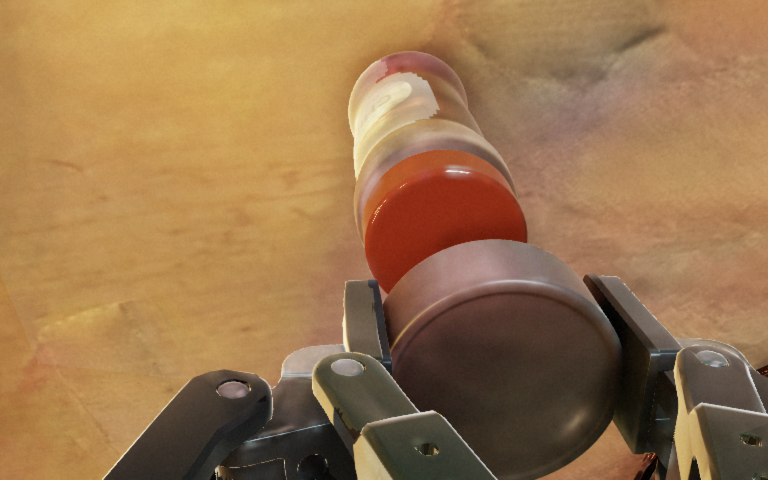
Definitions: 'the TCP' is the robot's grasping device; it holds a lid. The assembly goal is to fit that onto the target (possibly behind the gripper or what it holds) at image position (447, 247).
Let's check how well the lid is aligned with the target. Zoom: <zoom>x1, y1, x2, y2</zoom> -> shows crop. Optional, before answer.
<zoom>170, 20, 620, 470</zoom>
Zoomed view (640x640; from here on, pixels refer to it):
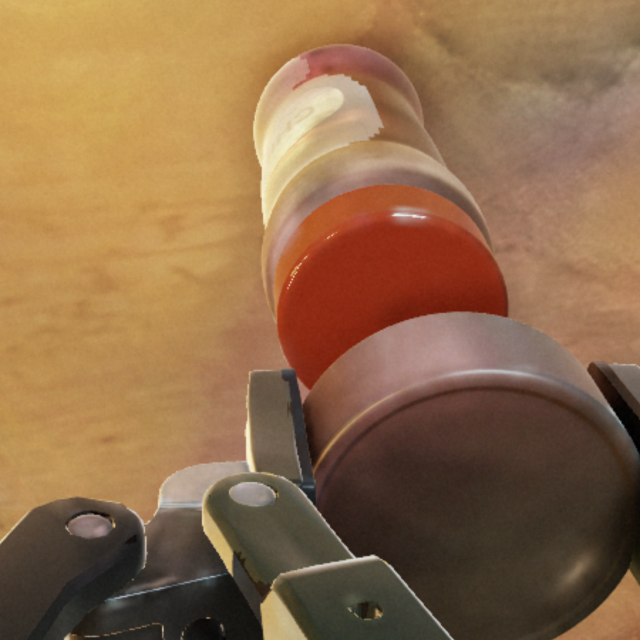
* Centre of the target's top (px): (394, 323)
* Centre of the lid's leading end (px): (447, 456)
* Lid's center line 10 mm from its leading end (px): (460, 493)
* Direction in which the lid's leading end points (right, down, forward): [-0.07, -0.42, 0.91]
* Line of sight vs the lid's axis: 34 deg
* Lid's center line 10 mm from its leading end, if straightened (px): (459, 497)
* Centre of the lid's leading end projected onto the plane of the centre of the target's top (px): (419, 362)
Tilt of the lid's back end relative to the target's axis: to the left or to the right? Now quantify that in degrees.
2 deg right
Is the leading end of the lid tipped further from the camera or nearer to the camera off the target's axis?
Further
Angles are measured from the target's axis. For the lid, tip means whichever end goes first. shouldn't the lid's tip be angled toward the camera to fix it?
yes
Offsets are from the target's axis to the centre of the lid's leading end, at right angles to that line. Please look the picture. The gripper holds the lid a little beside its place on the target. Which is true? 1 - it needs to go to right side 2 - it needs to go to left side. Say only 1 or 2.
2
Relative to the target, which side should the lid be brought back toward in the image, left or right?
Left
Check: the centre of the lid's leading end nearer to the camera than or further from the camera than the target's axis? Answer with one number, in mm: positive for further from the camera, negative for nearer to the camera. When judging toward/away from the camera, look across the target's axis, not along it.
9.2
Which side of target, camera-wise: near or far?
Far.
